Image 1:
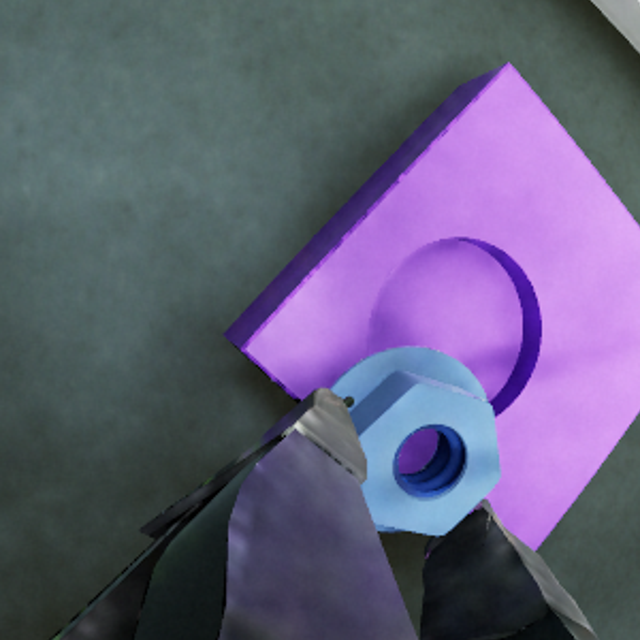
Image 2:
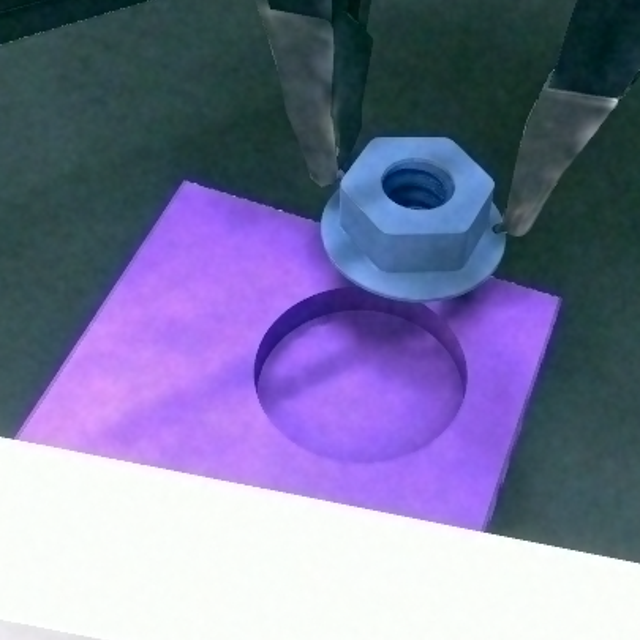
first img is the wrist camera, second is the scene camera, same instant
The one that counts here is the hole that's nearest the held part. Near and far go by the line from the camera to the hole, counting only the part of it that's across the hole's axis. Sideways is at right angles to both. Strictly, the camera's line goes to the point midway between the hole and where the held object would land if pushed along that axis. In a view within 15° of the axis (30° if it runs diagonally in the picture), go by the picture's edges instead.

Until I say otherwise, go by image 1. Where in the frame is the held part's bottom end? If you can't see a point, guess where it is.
(403, 440)

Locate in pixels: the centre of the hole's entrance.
(460, 335)

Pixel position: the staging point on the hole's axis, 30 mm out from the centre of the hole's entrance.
(546, 354)

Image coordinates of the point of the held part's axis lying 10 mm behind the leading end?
(425, 458)

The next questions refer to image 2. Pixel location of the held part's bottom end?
(414, 234)

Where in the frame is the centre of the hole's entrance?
(362, 370)

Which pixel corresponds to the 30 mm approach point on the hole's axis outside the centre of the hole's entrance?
(364, 264)

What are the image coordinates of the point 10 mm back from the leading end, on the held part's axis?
(417, 193)

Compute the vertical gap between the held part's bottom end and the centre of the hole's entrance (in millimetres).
12

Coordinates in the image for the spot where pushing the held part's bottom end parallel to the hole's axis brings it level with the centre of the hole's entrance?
(410, 276)

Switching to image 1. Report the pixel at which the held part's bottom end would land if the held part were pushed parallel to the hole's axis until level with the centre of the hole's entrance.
(377, 424)

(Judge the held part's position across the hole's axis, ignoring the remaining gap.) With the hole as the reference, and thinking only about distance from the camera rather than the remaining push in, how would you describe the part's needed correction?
Further from the camera

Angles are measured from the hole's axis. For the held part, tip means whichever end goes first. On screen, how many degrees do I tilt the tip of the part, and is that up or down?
3°, down

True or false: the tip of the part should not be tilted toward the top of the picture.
True

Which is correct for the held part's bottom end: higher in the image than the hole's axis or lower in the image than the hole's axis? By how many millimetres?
22 mm lower

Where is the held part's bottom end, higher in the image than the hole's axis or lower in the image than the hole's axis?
Lower

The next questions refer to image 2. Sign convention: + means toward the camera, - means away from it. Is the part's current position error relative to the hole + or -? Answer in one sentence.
The error is -.
